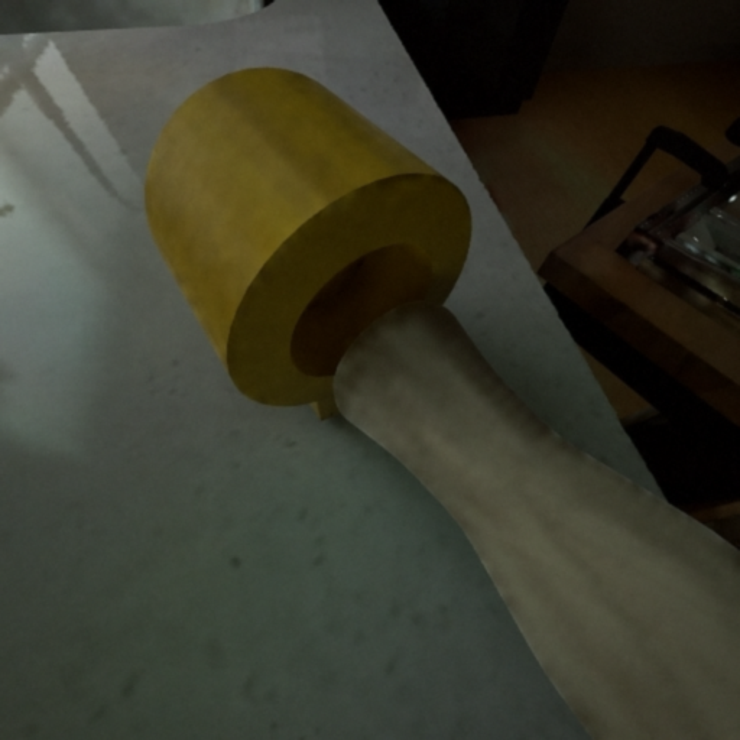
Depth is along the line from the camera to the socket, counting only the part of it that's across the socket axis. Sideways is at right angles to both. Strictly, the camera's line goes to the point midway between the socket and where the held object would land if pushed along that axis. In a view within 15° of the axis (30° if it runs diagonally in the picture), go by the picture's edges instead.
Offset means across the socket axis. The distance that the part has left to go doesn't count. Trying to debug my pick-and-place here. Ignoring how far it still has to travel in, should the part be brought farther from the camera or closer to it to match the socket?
Closer

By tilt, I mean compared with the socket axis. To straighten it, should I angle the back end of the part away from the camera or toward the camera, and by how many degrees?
Away from the camera, 4 degrees

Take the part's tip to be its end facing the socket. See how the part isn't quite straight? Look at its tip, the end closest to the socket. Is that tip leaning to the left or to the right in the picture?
Left

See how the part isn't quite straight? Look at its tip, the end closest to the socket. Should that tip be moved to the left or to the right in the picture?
Right
